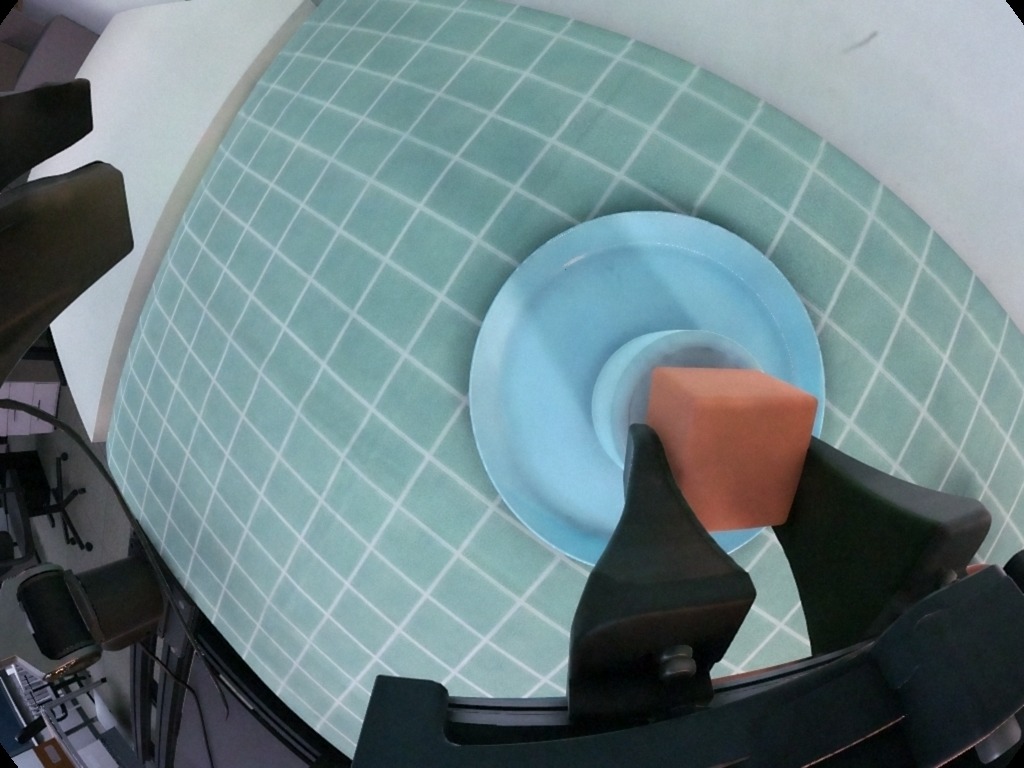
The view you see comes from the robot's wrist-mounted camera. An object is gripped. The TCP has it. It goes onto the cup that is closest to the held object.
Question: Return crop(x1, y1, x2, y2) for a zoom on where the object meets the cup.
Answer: crop(480, 230, 840, 590)
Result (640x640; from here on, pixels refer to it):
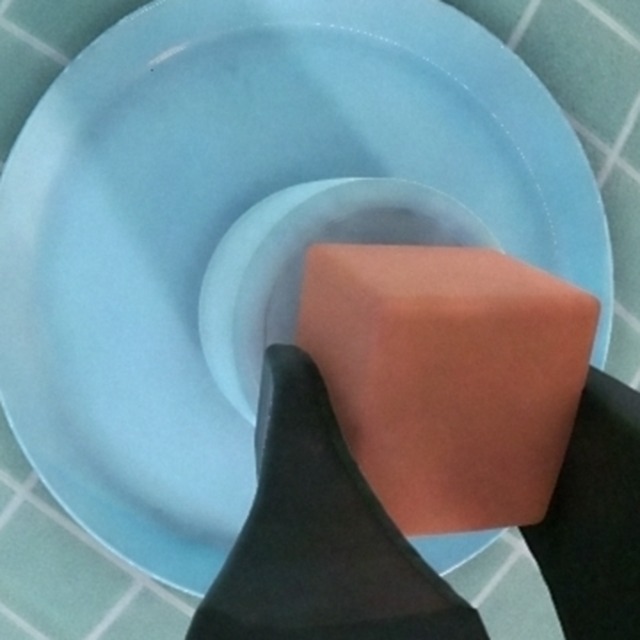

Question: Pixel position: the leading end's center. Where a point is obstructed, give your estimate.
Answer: (391, 347)

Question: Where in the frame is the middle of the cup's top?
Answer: (385, 333)

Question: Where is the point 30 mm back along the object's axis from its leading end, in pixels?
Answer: (465, 421)

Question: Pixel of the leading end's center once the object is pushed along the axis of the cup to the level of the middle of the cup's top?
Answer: (380, 342)

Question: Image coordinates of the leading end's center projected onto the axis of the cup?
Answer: (397, 337)

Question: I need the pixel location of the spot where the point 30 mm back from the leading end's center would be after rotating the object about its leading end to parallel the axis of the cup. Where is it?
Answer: (437, 367)

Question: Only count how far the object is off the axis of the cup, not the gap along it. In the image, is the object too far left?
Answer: Yes

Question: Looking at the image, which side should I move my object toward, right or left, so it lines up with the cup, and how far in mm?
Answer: Right, 0.9 mm

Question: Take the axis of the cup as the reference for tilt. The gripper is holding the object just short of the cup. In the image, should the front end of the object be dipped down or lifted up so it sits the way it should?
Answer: down

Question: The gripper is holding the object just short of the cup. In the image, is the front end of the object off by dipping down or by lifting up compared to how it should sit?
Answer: up

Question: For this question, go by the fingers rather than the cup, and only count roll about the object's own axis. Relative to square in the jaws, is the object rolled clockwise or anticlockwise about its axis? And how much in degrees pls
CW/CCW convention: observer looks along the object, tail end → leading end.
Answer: clockwise, 5 deg

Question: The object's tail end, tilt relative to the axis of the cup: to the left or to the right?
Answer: right

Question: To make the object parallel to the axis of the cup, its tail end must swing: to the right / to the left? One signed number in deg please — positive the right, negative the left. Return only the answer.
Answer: -9

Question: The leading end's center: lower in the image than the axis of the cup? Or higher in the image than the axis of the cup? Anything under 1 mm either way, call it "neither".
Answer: lower
